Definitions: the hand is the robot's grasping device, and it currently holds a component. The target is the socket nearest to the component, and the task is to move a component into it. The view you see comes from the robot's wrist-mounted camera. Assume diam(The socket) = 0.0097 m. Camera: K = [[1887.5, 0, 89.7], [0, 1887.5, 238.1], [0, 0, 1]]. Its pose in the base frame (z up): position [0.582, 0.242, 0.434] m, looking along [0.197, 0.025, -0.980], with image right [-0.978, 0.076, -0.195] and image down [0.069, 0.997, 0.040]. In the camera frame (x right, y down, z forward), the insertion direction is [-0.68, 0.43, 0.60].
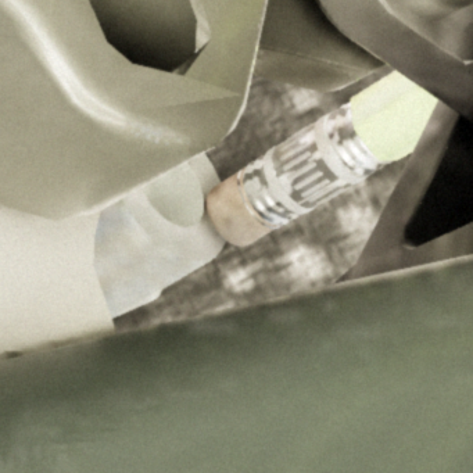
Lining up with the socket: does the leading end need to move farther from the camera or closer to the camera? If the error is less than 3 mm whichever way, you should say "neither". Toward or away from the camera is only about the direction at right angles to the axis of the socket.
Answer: Closer

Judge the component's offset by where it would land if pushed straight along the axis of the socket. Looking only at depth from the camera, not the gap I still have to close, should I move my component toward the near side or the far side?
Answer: Toward the near side.

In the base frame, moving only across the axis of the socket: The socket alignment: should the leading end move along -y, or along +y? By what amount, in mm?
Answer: -y, 4 mm

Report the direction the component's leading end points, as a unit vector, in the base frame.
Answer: [0.82, 0.39, -0.42]

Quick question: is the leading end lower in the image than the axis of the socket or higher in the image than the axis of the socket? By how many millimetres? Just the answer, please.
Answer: Lower, 6 mm

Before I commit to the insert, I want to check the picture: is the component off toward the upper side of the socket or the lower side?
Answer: It's off toward the lower side in the picture.

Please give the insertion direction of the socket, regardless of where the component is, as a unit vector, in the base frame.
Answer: [0.81, 0.39, -0.44]
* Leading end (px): [227, 218]
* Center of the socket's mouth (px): [169, 183]
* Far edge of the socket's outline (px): [192, 169]
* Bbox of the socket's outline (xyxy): [134, 140, 204, 226]
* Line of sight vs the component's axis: 58 degrees
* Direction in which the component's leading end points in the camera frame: [-0.69, 0.43, 0.58]
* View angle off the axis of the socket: 56 degrees
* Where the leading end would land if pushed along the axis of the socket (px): [223, 220]
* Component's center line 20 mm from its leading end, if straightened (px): [377, 126]
